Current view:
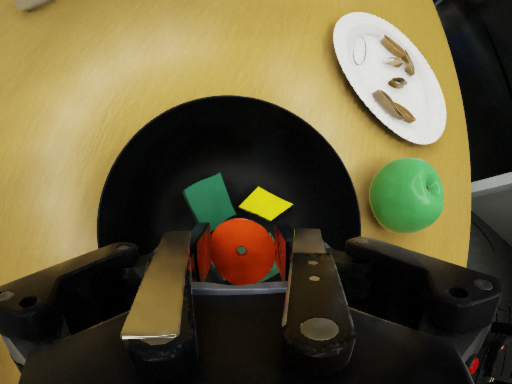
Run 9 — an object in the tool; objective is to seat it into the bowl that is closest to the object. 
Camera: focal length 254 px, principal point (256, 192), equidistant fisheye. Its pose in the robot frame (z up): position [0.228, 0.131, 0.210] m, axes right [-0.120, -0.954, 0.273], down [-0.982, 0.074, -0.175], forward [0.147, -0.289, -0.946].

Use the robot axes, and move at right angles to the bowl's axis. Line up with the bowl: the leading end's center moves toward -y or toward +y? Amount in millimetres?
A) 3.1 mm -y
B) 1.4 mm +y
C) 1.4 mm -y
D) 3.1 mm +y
A
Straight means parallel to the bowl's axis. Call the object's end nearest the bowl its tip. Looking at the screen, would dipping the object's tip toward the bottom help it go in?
Yes
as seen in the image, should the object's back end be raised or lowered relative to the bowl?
it should be raised.
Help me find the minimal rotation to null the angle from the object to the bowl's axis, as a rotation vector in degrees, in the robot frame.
[15, 13, 0]
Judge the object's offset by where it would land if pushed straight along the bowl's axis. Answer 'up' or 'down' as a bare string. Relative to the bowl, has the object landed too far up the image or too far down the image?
down
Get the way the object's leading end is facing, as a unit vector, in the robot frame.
[0.23, -0.26, -0.94]
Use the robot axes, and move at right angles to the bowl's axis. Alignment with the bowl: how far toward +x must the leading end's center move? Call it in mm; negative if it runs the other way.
+14.1
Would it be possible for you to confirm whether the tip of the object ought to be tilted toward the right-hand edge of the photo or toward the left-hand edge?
It ought to be tilted toward the left-hand edge.
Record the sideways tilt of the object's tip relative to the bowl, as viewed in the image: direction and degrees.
Right, 14°
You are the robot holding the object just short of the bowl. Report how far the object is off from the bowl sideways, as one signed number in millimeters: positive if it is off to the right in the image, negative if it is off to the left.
-1.4 mm
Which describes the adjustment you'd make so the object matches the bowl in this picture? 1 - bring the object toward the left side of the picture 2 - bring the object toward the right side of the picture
2
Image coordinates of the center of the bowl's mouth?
(242, 225)
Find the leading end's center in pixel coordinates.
(242, 251)
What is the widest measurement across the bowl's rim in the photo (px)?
263
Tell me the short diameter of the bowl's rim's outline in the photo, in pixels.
257
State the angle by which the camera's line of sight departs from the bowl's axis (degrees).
13
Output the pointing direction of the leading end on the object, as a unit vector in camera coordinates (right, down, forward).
[-0.03, -0.08, 1.00]
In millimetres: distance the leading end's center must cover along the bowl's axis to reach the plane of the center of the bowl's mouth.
Can't tell exactly when looking along the axis: probably 0 to 11 mm. A side view would help.
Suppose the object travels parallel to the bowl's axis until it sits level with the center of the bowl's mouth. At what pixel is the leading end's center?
(240, 250)
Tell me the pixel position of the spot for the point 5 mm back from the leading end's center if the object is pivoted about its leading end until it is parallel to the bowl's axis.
(245, 251)
